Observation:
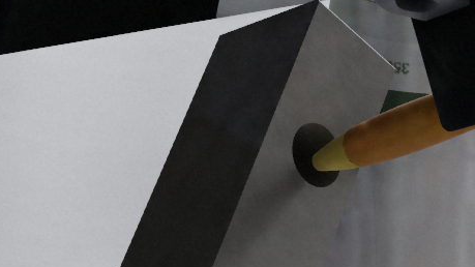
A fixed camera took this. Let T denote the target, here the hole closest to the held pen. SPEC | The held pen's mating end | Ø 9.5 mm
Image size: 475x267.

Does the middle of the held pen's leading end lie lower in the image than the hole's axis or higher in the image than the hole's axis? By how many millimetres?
1.7 mm lower
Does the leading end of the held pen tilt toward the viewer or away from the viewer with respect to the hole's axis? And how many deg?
6.2° away
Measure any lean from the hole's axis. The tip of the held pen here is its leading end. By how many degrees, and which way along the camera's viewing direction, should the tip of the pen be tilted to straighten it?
6.2° toward the camera
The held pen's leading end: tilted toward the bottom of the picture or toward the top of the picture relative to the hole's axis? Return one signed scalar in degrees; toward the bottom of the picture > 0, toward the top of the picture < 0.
2.8
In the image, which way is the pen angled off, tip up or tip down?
Tip down
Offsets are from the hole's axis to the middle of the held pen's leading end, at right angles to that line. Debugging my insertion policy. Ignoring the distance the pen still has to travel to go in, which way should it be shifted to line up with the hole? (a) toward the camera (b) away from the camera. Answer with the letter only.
b
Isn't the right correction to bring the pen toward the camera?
No
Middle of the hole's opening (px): (316, 154)
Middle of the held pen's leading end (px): (319, 162)
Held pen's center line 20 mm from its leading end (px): (372, 142)
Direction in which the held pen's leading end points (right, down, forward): [-0.59, 0.22, 0.78]
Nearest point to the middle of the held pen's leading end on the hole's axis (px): (320, 153)
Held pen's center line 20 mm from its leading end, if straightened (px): (380, 144)
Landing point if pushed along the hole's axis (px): (314, 163)
